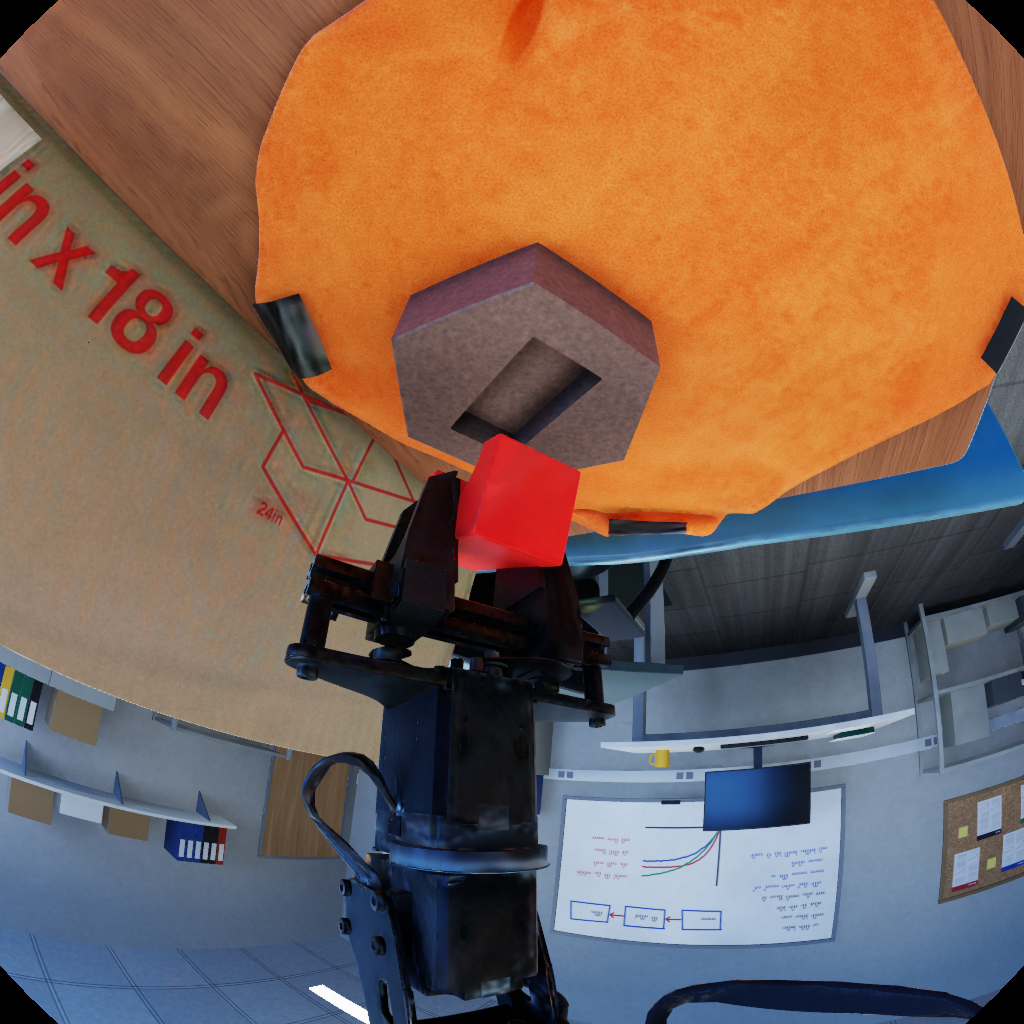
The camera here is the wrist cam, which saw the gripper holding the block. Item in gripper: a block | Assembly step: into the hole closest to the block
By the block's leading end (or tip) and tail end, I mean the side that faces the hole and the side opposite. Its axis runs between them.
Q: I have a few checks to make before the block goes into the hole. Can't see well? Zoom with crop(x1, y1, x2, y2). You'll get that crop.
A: crop(330, 170, 710, 550)
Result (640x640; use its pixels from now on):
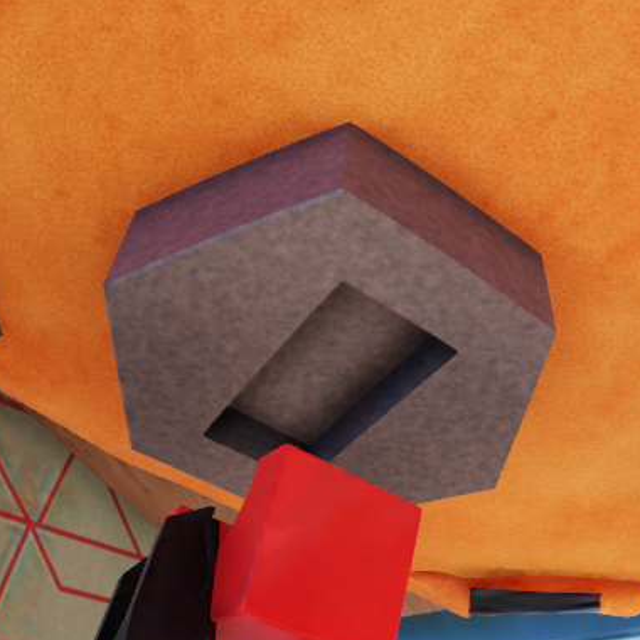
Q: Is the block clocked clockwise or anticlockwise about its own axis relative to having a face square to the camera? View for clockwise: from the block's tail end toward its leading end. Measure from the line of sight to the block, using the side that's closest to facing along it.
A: Clockwise
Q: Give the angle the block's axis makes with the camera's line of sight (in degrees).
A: 70
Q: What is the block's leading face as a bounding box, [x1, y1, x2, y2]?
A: [163, 440, 425, 557]
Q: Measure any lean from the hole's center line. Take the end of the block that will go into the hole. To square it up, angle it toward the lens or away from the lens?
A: Away from the lens
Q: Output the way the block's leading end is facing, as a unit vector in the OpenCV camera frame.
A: [0.23, -0.93, 0.28]
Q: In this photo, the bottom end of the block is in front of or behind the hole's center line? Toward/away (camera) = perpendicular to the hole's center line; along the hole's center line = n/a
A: Behind
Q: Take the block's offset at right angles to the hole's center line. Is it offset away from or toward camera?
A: Away
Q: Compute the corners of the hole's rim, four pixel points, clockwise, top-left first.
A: (342, 279), (459, 351), (304, 483), (201, 435)
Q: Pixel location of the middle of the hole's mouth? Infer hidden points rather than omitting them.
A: (320, 395)
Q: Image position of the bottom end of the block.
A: (278, 510)
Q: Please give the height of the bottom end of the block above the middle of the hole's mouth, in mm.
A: 31.1
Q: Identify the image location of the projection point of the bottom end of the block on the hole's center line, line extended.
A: (307, 508)
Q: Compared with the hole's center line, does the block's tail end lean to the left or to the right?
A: Left
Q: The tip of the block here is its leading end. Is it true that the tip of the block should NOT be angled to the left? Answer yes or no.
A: no
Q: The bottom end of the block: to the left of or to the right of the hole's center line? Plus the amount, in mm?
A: 5.7 mm left
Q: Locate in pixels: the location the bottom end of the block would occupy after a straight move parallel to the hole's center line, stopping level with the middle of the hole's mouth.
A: (294, 397)
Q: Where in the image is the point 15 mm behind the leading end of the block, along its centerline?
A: (260, 580)
